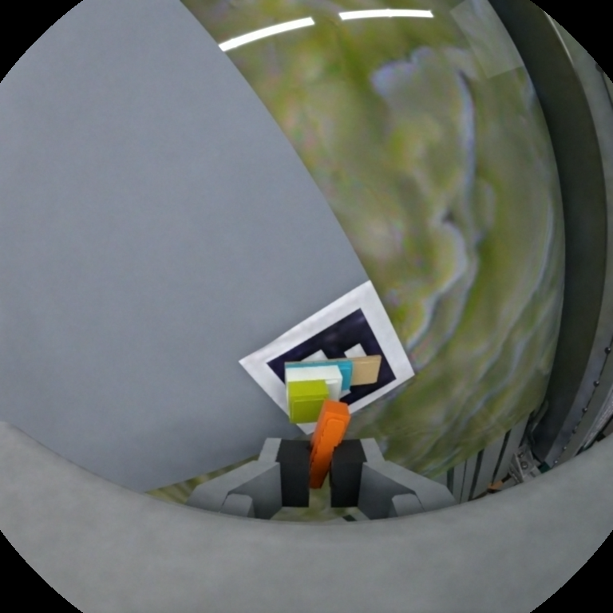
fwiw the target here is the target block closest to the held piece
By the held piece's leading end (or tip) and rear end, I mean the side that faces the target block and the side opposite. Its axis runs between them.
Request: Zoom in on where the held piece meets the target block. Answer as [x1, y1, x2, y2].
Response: [260, 360, 410, 510]
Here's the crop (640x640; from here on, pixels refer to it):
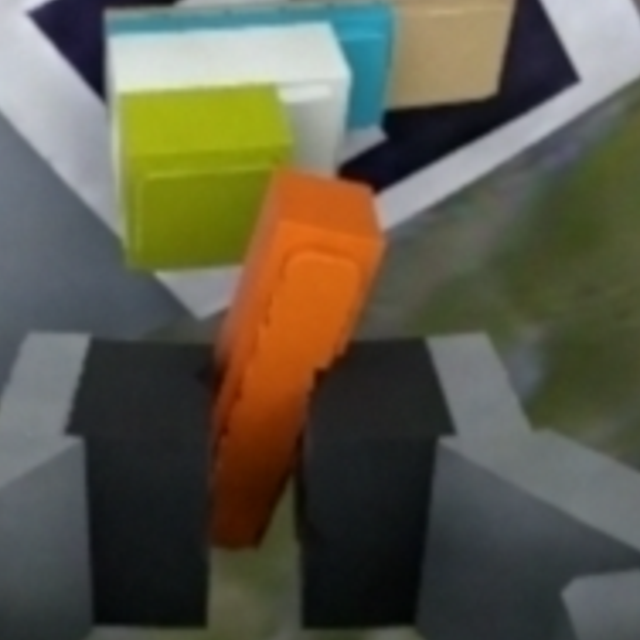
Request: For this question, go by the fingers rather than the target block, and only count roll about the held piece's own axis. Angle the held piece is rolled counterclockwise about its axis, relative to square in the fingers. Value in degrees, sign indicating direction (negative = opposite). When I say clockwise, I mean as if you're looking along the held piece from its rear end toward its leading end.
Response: -15.1
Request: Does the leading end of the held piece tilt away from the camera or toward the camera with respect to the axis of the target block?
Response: Away
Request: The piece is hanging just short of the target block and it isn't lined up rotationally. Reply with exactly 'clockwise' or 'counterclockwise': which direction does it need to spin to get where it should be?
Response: counterclockwise
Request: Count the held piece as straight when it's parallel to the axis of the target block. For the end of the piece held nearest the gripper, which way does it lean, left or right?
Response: left
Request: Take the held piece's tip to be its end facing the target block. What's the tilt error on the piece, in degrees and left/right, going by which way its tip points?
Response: 6.7° right
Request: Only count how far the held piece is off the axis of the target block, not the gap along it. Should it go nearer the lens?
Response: No
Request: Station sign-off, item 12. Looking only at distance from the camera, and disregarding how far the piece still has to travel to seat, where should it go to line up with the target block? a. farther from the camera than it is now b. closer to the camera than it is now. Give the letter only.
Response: a
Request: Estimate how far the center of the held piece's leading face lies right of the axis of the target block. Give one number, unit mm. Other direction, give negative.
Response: 2.6
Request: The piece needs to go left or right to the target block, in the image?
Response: Left
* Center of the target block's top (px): [211, 222]
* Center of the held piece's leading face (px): [267, 337]
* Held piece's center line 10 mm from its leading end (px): [269, 407]
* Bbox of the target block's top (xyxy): [137, 163, 288, 276]
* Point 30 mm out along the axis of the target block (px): [268, 485]
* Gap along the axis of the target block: 16.5 mm
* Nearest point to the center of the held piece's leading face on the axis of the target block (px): [239, 354]
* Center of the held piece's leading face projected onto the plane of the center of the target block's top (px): [235, 205]
